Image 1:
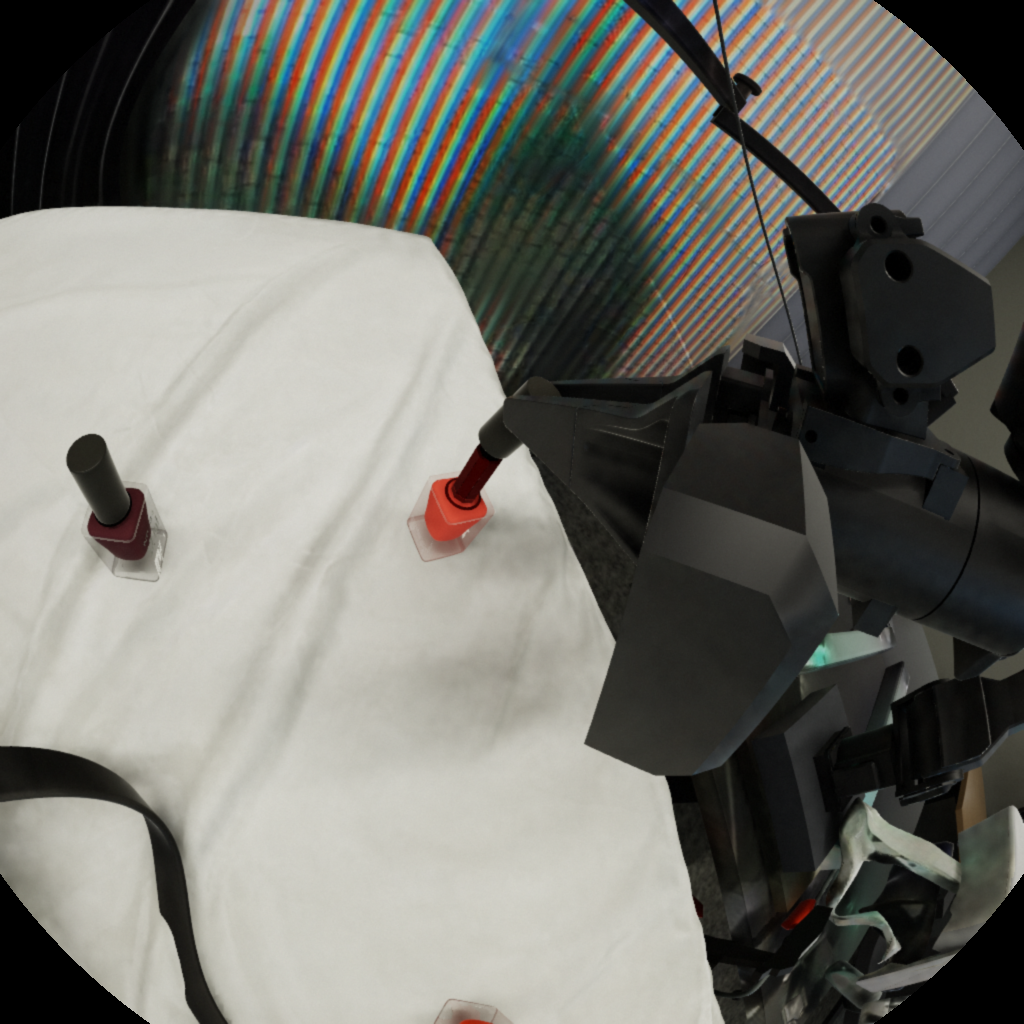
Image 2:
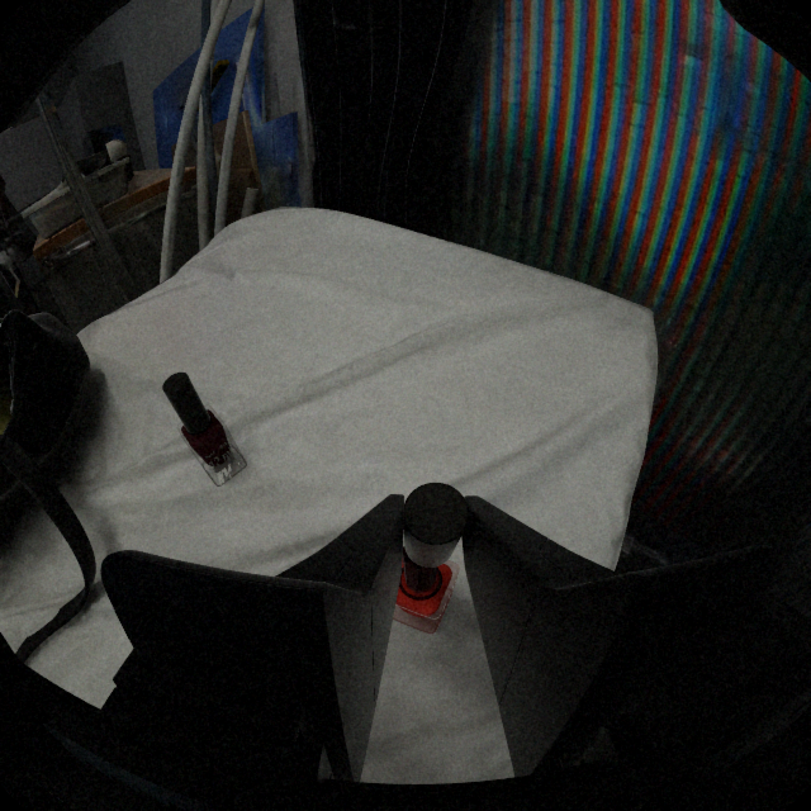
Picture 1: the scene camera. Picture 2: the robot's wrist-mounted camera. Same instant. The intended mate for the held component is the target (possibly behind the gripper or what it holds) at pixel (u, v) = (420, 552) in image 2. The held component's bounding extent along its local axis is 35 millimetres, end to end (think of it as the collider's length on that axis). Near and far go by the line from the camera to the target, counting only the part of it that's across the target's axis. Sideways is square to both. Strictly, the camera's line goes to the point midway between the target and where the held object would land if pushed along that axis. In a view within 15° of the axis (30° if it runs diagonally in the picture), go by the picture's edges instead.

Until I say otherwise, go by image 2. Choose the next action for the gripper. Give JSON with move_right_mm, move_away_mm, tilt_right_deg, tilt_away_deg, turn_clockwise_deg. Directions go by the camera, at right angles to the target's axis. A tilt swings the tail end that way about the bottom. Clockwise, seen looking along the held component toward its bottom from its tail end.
{"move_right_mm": -3.0, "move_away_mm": -1.9, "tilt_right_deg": -2, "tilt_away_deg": 10, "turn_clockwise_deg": 0}

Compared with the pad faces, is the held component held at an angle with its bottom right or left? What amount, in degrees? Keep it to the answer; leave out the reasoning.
2 deg right
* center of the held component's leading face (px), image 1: (495, 441)
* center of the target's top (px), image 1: (490, 452)
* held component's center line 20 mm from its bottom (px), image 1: (523, 415)
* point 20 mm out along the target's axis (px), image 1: (511, 421)
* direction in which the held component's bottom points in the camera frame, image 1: [-0.56, 0.39, 0.73]
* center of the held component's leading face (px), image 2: (429, 543)
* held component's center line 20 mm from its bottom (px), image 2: (432, 527)
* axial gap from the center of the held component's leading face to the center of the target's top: 3.6 mm
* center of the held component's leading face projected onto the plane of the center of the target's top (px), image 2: (429, 547)
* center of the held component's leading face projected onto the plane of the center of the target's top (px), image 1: (491, 446)

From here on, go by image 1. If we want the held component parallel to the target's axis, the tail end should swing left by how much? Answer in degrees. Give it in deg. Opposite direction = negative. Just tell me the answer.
10

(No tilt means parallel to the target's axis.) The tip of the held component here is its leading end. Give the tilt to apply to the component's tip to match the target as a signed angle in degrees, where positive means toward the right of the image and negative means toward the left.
+10°

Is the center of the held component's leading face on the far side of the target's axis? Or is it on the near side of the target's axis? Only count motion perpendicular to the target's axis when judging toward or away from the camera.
far side
